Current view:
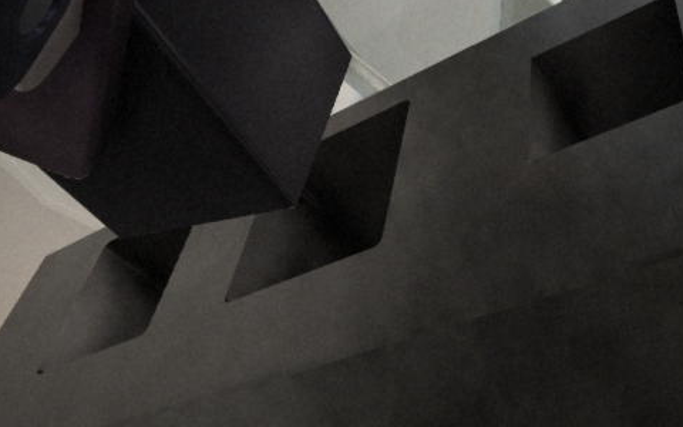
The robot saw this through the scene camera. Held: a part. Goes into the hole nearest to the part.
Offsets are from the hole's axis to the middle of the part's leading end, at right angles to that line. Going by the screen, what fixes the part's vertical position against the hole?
Bring it higher

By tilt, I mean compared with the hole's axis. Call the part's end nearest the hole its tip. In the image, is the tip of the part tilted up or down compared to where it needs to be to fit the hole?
down

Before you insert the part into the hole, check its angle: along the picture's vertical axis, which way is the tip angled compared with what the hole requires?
Down

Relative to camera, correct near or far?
Far

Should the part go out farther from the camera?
Yes

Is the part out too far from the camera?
No

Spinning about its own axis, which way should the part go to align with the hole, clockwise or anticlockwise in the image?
It should go anticlockwise.

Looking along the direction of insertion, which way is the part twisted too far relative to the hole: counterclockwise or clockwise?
clockwise

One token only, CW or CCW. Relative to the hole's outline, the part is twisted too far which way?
CW

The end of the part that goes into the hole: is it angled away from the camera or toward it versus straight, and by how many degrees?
Away from the camera, 8°

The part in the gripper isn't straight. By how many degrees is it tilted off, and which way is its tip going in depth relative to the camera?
8°, tip away from the camera

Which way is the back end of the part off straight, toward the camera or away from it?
Toward the camera, by 8°.
